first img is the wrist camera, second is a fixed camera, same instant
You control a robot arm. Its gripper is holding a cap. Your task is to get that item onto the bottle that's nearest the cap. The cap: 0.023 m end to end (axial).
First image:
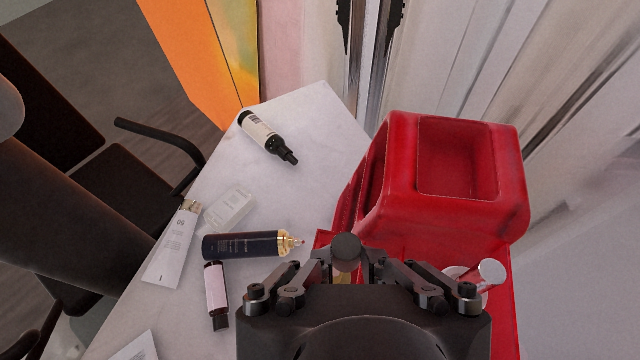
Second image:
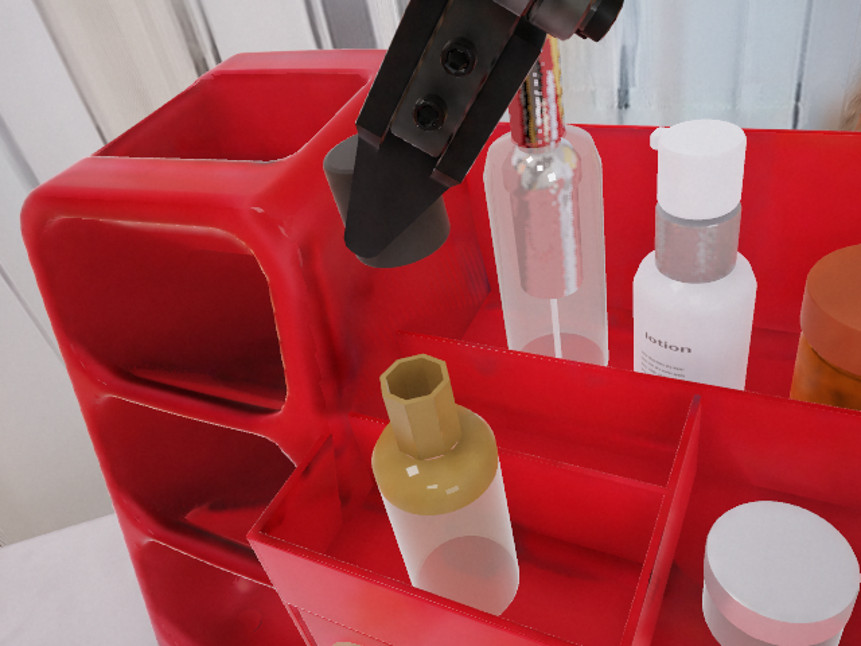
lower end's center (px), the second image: [403, 241]

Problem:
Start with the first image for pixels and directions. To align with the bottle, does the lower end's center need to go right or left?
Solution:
left
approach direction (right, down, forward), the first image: [0.04, 0.52, 0.85]
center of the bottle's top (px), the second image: [414, 378]
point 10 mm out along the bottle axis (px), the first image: [332, 265]
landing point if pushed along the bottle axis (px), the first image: [344, 270]
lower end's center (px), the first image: [345, 258]

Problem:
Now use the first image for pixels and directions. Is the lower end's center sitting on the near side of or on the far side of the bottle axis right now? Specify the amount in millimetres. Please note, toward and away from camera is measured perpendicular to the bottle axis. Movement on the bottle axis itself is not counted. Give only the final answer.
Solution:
near side, 0.7 mm

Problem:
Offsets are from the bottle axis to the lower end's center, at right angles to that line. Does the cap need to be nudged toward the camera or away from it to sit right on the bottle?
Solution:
Away from it
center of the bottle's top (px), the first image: [332, 269]
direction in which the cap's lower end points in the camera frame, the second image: [0.25, 0.77, 0.59]
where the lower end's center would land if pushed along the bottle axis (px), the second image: [429, 351]

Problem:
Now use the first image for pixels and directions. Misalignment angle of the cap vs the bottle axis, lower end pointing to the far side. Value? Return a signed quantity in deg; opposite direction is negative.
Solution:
-4

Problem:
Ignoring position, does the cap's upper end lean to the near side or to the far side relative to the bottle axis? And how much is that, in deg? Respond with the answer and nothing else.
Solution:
far side, 4°
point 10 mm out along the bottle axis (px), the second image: [406, 347]
